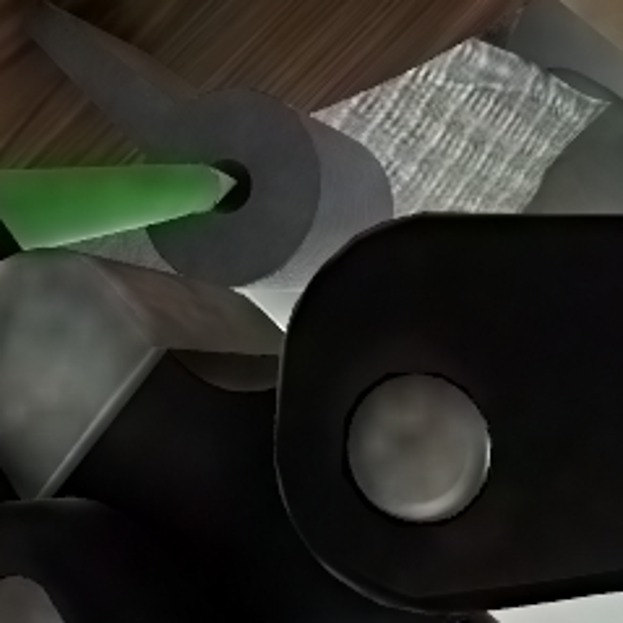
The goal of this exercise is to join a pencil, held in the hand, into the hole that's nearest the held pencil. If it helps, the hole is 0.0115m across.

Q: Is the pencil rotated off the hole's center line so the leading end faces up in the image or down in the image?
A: Up
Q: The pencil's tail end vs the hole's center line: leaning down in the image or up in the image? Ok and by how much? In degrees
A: Down, 6°
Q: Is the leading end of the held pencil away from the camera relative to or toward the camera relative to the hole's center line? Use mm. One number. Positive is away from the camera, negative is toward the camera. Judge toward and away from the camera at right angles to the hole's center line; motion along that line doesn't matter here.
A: -2.5
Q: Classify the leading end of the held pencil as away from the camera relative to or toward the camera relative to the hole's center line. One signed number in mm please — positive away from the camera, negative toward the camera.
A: -2.5
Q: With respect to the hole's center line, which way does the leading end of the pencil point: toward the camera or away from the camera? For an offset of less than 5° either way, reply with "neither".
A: Away
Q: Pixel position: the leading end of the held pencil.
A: [233, 182]
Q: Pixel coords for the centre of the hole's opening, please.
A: [226, 186]
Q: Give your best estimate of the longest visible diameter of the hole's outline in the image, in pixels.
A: 55 px
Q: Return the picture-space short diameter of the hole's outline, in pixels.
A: 50 px
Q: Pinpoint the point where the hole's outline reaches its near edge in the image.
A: [250, 193]
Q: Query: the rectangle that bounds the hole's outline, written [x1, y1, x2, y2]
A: [201, 158, 251, 213]
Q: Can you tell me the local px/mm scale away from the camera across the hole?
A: 4.4
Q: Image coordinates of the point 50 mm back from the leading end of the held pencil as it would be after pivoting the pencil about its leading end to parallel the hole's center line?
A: [99, 141]
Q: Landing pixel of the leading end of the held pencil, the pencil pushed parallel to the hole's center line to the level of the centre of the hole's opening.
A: [238, 183]
